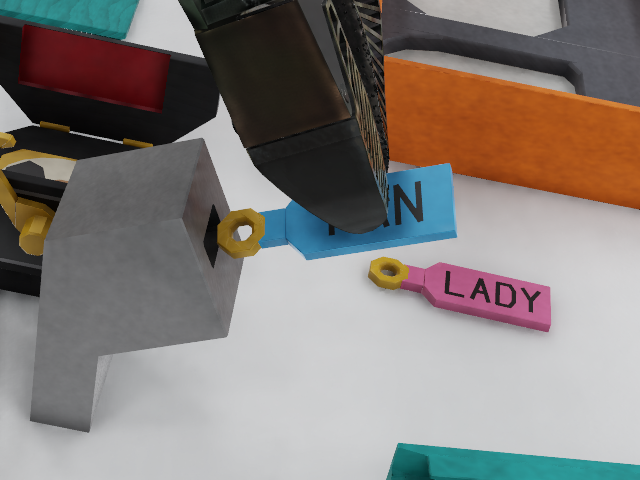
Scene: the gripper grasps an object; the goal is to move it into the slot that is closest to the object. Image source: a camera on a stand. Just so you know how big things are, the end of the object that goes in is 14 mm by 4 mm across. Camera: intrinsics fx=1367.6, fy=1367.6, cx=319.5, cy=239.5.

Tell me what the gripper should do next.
Roll the object 22° clockwise, as seen from its tail end. Then push it straight in.
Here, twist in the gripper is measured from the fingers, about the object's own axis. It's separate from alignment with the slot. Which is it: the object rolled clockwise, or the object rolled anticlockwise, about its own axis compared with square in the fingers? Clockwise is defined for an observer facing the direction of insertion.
anticlockwise
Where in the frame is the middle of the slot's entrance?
(213, 235)
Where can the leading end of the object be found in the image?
(218, 237)
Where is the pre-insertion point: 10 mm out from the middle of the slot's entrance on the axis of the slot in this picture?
(247, 230)
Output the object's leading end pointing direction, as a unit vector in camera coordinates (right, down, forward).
[-0.97, 0.15, 0.21]
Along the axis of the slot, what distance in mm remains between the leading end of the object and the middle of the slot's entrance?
2 mm
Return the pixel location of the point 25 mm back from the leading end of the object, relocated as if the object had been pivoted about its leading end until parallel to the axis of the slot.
(304, 223)
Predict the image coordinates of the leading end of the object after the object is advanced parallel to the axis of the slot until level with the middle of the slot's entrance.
(213, 237)
